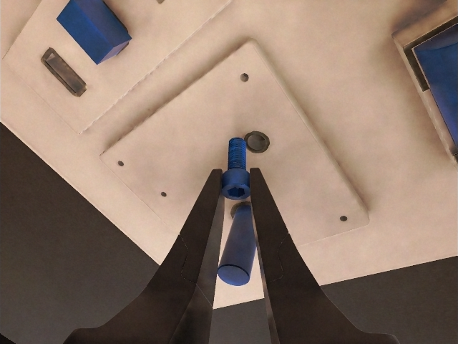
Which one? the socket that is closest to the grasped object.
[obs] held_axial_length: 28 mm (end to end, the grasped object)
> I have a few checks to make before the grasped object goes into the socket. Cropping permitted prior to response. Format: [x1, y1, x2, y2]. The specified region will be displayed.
[200, 90, 300, 190]
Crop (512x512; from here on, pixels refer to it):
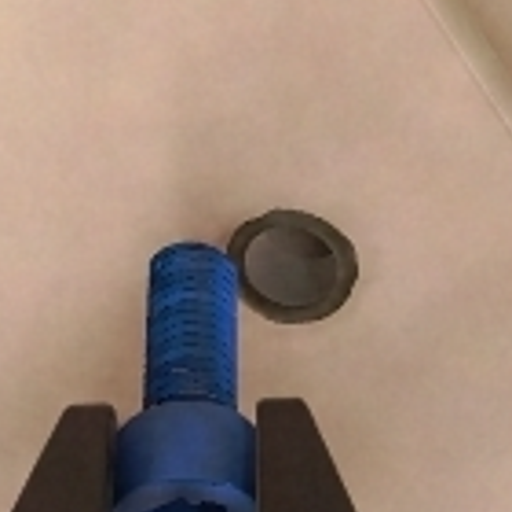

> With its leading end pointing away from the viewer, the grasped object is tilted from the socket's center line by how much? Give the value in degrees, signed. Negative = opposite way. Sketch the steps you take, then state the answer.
Leading end at x=192, y=271
20 mm back along its center line: x=190, y=444
If it were straight, that would be at x=141, y=392
The difference has a component of 40.0 px away from the viewer
At about 9.47 px/mm, that's 40.0 / 9.47 = 4.2 mm
Its tail end leans asin(4.2 / 20) = 12° that way, so its leading end points toward the viewer
Answer: -12

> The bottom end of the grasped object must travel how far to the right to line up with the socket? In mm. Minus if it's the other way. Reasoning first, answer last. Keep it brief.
Leading end at x=192, y=271, socket at x=290, y=268
Gap along the axis ≈ 4.1 mm
Pushed straight in, it lands at x=201, y=249
Its miss has a component of 89.8 px to the left
Scale that way ≈ 10.6 px/mm
Offset = 89.8 / 10.6 = 8.5 mm
Answer: +8.5

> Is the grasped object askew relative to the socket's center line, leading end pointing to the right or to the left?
left
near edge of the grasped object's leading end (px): x=205, y=240
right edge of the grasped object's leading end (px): x=236, y=278
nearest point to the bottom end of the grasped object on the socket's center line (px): x=283, y=290
